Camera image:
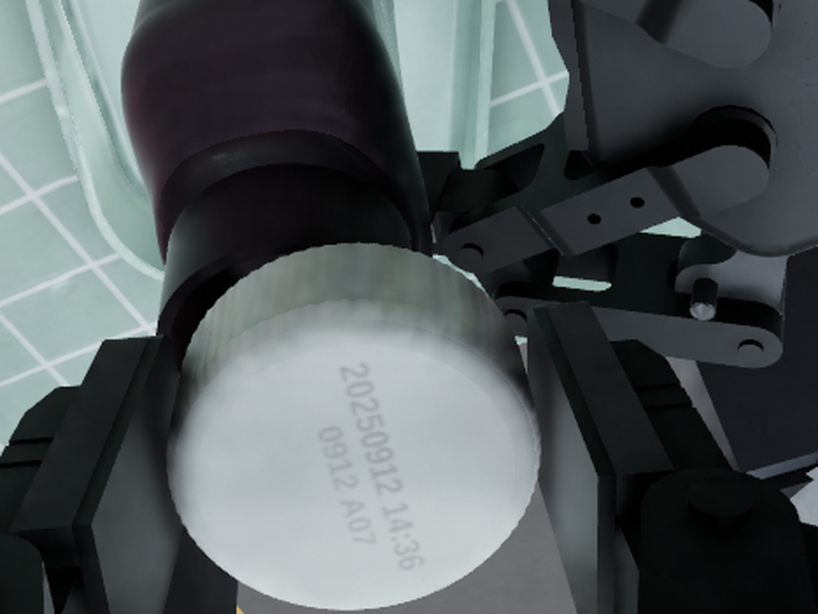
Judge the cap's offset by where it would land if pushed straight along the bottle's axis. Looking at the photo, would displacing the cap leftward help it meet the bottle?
Yes
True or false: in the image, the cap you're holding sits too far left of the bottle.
False
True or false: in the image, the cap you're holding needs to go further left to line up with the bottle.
True
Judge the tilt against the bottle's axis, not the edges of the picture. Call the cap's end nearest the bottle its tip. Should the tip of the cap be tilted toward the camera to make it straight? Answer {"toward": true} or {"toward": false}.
{"toward": true}
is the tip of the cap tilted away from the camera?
yes
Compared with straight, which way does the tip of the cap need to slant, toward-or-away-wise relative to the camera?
Toward the camera
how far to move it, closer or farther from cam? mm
farther, 4 mm
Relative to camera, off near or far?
Near
